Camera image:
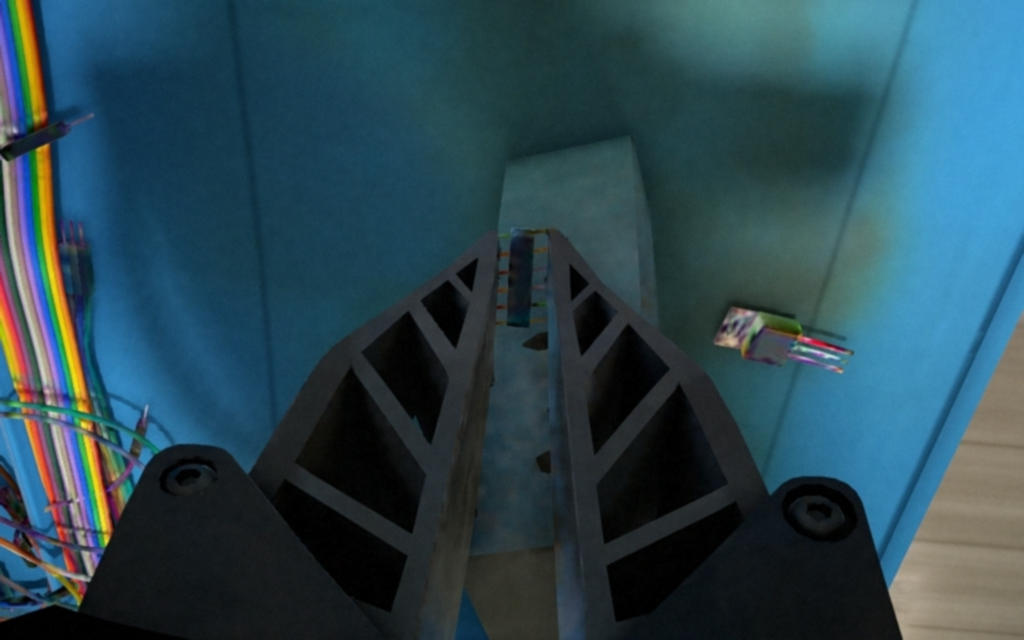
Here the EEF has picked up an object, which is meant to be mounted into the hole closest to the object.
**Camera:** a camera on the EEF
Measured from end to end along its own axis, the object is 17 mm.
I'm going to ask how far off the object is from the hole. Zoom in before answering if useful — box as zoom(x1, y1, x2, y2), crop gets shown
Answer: zoom(420, 160, 670, 410)
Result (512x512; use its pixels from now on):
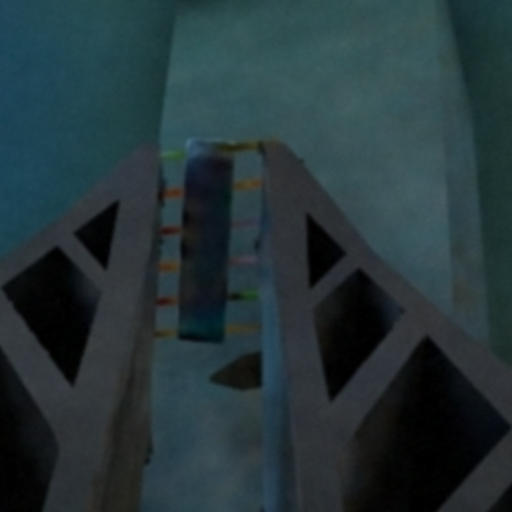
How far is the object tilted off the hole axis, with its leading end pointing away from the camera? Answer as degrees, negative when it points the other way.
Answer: 4.2
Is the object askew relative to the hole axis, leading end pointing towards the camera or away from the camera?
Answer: Away
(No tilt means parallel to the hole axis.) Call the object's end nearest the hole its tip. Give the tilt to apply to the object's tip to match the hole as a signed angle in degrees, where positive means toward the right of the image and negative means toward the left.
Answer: +17.5°
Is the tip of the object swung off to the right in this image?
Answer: No.
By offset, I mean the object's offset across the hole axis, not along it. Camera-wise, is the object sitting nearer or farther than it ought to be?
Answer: farther
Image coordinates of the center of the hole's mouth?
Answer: x=276, y=366
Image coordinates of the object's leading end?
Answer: x=208, y=341
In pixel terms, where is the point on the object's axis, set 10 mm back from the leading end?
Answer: x=216, y=227
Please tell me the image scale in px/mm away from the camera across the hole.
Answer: 8.5
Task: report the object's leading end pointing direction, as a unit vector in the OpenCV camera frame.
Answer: [-0.04, 0.78, 0.62]
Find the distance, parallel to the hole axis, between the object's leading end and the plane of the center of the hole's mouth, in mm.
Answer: 3.0 mm
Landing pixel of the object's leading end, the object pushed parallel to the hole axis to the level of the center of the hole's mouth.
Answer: x=219, y=372
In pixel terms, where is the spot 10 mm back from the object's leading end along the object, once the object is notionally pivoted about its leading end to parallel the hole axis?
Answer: x=171, y=230
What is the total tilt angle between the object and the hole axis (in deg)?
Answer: 18.0
